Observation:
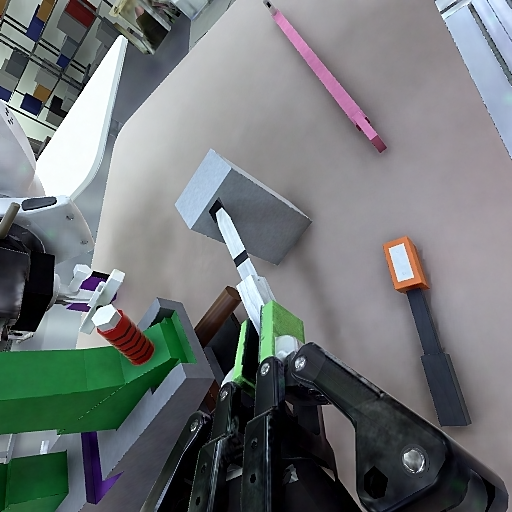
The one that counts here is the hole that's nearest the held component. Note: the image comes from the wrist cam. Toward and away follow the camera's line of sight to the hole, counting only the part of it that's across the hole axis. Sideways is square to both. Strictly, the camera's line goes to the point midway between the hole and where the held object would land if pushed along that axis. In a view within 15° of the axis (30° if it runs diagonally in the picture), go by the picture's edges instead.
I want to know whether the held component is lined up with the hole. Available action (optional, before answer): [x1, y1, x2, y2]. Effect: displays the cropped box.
[160, 160, 280, 280]
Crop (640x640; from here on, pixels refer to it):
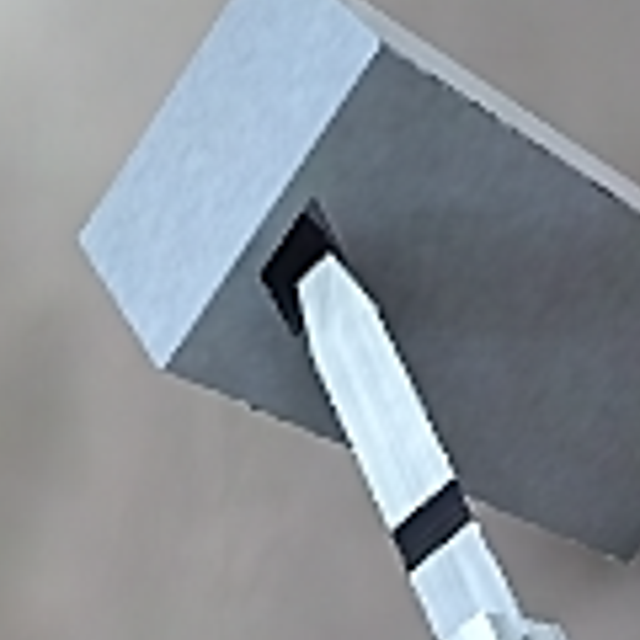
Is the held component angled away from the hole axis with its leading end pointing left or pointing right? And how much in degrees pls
right, 11.4°
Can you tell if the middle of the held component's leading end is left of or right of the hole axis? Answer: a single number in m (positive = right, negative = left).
+0.001
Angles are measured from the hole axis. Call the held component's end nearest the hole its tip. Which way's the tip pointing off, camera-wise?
Toward the camera.
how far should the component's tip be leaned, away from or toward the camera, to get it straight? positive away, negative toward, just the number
+14.1°
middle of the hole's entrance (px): (304, 269)
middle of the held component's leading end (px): (317, 279)
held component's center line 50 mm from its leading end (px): (468, 609)
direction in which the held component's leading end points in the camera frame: [-0.39, -0.79, 0.47]
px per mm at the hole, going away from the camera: 6.5
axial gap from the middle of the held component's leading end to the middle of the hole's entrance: 0.003 m
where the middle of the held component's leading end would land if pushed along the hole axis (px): (307, 266)
